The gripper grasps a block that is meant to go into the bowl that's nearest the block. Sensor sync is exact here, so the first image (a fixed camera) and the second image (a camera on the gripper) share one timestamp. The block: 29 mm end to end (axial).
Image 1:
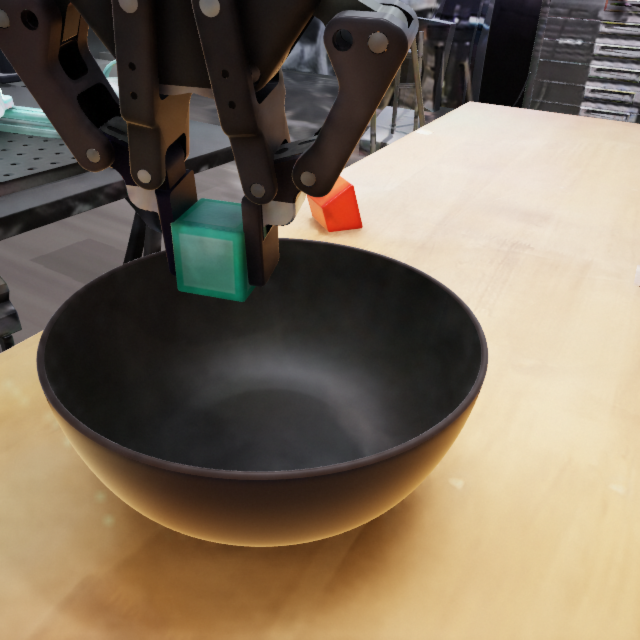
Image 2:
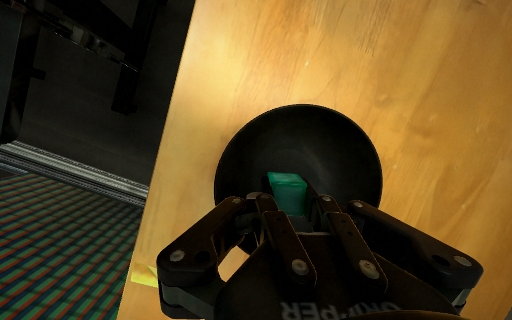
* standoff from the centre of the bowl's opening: 10 mm
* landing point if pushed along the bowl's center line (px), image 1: [224, 303]
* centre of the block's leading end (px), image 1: [223, 281]
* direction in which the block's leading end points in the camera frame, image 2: [-0.05, -0.20, 0.98]
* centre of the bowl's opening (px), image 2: [299, 192]
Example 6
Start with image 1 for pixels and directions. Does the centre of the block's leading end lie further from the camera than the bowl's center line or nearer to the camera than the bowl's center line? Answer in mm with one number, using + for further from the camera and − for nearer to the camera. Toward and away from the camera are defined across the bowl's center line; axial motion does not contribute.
15
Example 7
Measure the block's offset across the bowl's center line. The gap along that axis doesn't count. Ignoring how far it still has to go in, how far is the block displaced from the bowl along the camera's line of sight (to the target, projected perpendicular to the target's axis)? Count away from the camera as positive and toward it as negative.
+15 mm
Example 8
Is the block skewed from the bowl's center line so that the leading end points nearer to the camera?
no
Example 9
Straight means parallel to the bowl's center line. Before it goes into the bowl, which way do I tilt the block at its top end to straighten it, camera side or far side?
Far side
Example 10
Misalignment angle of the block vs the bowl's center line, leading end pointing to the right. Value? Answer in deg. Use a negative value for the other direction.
1
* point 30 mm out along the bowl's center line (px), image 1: [268, 251]
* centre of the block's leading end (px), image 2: [280, 186]
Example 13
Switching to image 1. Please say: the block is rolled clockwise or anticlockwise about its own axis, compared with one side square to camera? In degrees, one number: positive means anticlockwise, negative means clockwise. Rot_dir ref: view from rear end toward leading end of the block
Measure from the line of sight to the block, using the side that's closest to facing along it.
-25
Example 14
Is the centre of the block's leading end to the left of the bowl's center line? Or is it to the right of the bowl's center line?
left
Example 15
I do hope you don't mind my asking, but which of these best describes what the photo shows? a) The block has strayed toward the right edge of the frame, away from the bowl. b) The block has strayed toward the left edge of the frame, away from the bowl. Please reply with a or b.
b
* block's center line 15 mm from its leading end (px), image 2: [284, 192]
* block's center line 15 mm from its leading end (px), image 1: [221, 248]
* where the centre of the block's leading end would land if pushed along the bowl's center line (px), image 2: [279, 183]
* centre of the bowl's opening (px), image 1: [268, 320]
